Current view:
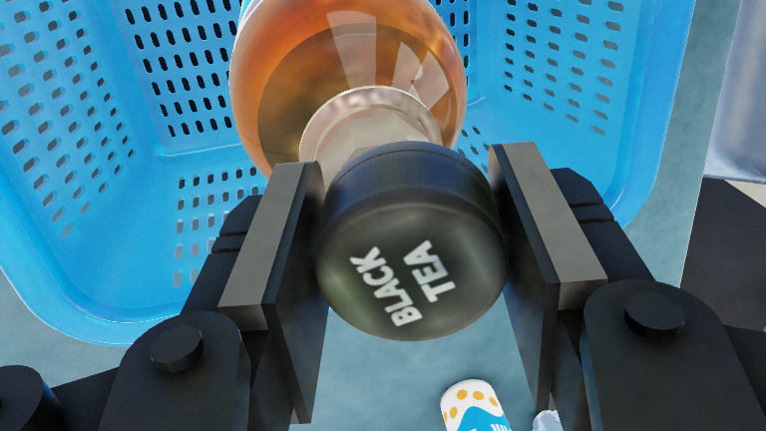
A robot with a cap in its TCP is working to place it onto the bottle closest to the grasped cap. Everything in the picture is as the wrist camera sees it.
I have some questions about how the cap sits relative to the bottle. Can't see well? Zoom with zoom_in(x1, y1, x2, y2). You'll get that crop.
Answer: zoom_in(270, 50, 550, 330)
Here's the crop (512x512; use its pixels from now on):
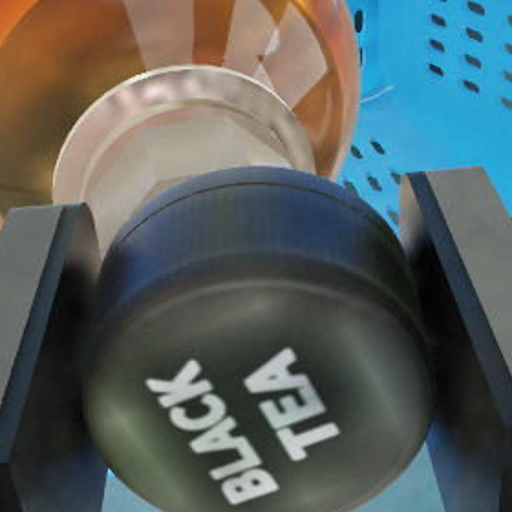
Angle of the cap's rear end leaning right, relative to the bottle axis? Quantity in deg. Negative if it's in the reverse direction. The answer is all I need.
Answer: -11
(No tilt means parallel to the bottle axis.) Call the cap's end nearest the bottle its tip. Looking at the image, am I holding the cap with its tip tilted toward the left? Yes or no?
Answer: No
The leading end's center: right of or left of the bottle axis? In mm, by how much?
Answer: 2.4 mm right
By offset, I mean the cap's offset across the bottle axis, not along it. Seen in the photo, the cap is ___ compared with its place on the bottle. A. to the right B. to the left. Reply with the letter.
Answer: A
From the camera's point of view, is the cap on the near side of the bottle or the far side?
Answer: The near side.
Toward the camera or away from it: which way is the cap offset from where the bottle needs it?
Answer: Toward
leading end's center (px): (254, 306)
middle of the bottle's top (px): (214, 270)
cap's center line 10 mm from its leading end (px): (256, 370)
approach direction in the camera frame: [-0.18, -0.54, 0.82]
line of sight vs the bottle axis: 33°
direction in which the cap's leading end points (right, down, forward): [0.02, -0.56, 0.83]
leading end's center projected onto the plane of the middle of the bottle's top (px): (230, 248)
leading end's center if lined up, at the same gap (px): (236, 329)
